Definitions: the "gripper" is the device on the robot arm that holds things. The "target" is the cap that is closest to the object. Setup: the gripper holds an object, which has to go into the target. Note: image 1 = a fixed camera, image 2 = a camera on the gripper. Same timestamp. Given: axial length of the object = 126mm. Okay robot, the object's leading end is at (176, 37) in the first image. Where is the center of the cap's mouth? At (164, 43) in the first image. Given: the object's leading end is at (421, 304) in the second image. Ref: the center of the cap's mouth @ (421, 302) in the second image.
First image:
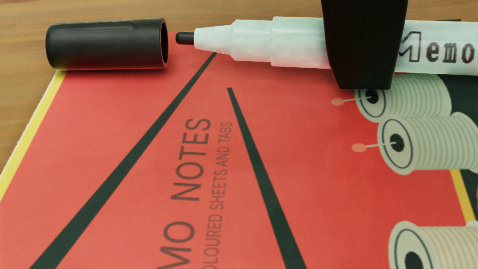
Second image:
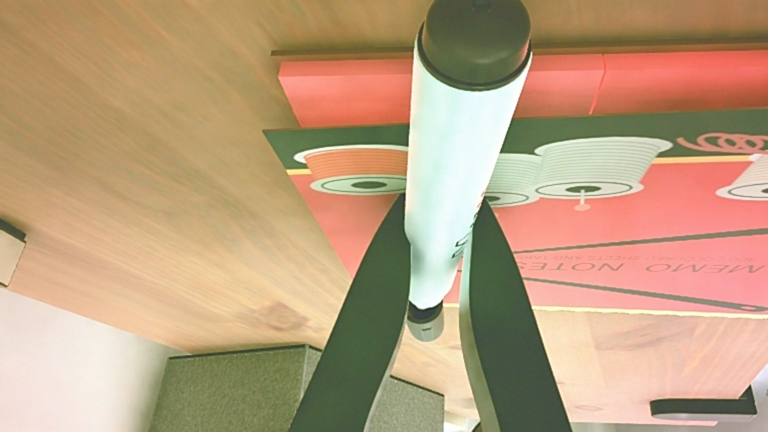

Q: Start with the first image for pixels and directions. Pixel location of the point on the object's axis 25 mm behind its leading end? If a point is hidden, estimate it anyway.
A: (259, 41)

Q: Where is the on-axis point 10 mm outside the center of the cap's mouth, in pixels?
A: (197, 41)

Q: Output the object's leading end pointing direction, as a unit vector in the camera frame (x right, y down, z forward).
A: [-0.99, -0.06, 0.16]

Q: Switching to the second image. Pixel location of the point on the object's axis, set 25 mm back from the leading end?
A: (426, 280)

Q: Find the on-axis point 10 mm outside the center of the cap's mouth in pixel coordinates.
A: (419, 293)

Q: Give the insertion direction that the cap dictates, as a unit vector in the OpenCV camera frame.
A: [0.12, 0.41, 0.90]

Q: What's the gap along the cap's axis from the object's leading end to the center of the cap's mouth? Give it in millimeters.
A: 3.9 mm

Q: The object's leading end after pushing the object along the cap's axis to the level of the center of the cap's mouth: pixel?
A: (422, 307)

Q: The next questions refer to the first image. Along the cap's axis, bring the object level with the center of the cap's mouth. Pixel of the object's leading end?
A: (163, 38)

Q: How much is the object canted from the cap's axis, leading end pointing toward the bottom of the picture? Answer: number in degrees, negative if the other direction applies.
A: -4

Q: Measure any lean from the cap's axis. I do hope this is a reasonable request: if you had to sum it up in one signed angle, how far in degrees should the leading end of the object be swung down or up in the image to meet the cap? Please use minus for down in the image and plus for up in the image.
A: -4°

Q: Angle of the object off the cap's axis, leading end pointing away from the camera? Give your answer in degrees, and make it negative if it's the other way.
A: 5

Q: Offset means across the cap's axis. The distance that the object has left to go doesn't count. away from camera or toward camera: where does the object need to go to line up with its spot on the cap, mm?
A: away from camera, 1.3 mm

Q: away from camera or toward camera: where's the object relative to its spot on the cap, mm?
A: toward camera, 1.3 mm
